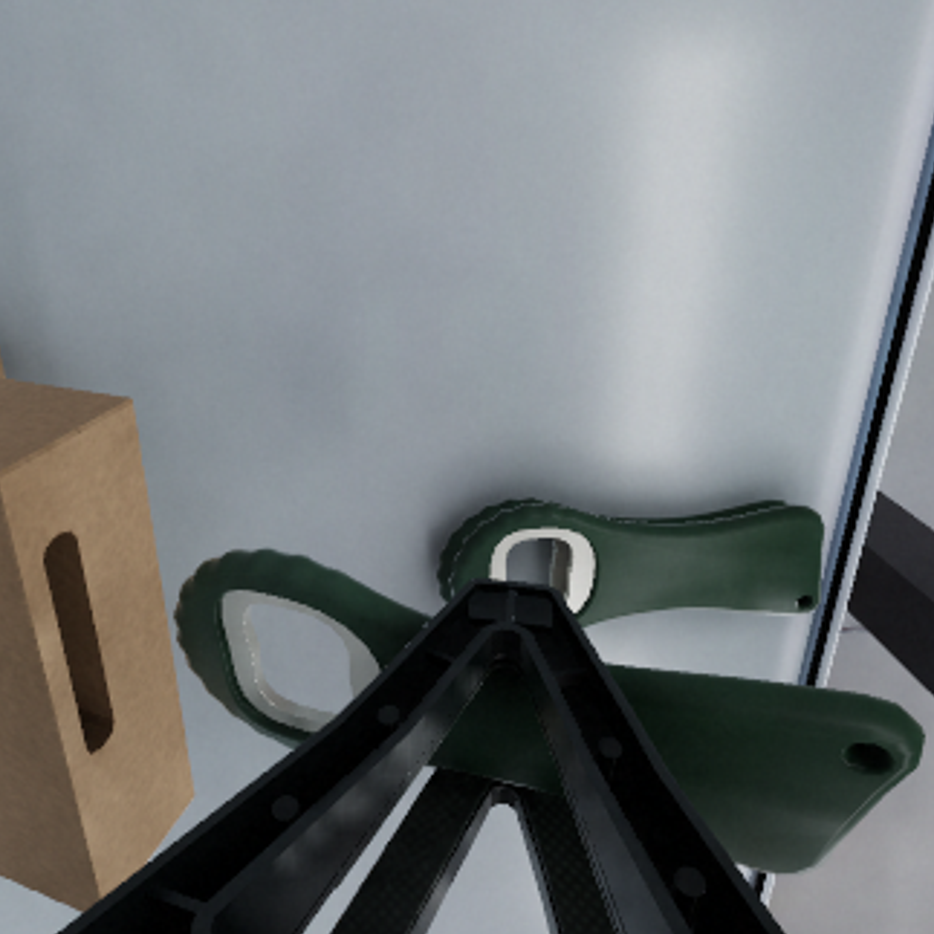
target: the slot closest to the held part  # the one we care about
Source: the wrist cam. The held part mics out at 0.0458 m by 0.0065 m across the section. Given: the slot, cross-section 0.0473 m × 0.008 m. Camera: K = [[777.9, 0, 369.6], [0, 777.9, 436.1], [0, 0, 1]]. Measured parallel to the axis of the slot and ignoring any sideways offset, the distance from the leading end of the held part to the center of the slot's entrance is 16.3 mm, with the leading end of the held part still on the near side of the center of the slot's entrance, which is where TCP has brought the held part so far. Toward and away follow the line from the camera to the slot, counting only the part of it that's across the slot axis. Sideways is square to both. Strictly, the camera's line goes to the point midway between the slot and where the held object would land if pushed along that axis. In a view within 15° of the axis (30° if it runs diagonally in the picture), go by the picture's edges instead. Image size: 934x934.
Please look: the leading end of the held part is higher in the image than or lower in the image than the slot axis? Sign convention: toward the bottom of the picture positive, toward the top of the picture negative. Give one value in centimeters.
-0.73
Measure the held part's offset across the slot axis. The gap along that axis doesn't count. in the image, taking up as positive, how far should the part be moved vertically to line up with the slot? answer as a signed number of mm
-7.3 mm
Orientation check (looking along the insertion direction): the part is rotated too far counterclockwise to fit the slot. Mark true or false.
True
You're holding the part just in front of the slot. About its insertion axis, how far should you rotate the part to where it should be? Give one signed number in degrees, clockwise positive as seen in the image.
+8°
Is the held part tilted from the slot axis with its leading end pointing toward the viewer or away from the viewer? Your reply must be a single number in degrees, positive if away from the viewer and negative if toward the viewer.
+1
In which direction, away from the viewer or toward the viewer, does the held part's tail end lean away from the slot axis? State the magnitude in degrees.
toward, 1°
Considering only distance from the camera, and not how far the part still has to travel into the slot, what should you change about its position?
Move it closer to the camera
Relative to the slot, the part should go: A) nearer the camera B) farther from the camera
A
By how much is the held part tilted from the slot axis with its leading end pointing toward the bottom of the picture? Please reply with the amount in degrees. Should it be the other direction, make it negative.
+1
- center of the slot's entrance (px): (82, 648)
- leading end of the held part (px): (181, 631)
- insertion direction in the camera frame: [-0.93, -0.14, 0.35]
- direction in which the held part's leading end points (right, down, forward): [-0.93, -0.11, 0.36]
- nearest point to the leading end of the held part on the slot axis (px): (157, 670)
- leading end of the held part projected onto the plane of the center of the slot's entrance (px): (107, 611)
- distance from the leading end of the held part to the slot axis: 0.81 cm
